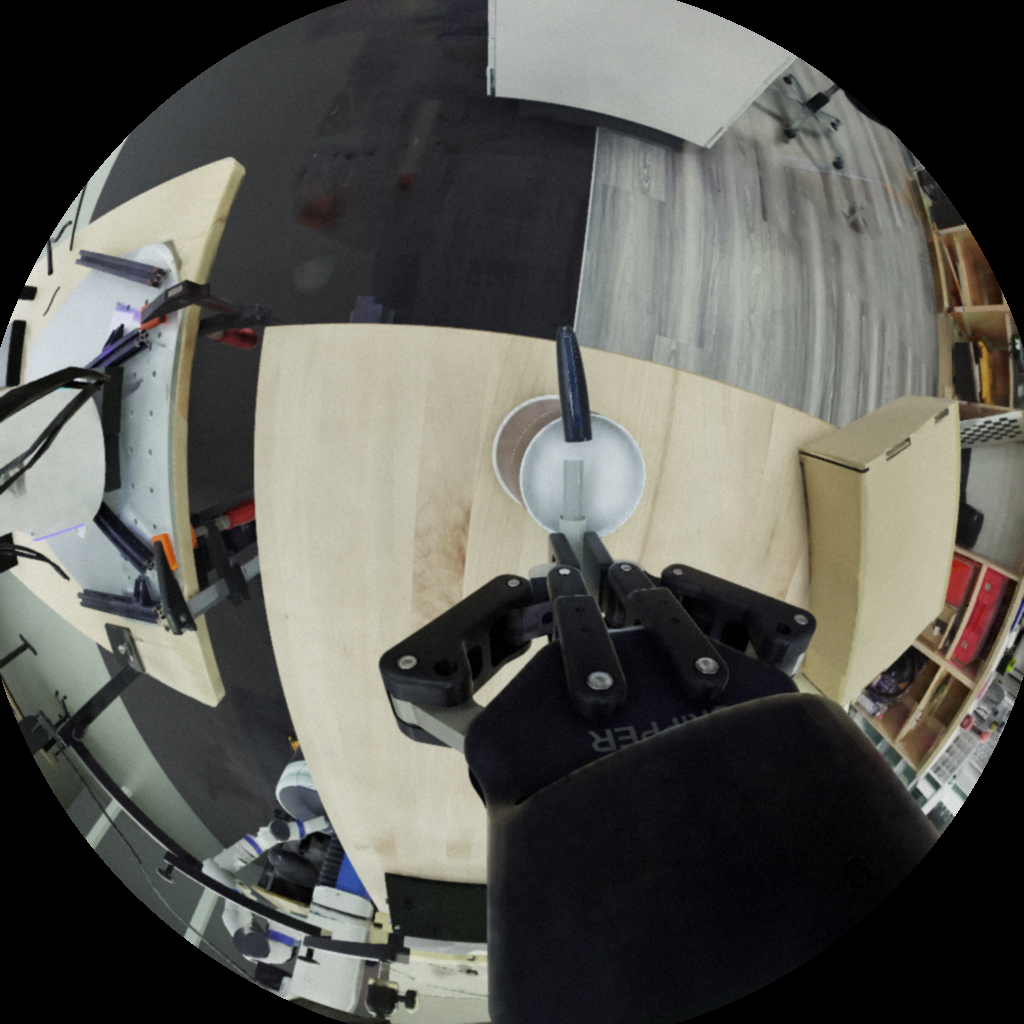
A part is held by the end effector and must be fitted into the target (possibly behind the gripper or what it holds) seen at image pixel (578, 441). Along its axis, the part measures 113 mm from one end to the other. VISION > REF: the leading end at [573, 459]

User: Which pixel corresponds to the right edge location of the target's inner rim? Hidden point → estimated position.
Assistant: [590, 439]
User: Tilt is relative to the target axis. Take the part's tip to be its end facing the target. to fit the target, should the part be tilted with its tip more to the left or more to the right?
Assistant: left
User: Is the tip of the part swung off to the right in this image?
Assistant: Yes.
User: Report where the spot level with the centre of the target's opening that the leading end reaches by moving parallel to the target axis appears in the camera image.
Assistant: [571, 441]
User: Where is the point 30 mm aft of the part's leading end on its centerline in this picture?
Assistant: [572, 524]
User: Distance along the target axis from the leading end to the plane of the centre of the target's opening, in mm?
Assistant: 8 mm
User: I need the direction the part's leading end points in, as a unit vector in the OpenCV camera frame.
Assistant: [-0.02, -0.96, -0.27]
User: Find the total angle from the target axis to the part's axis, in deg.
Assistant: 6°
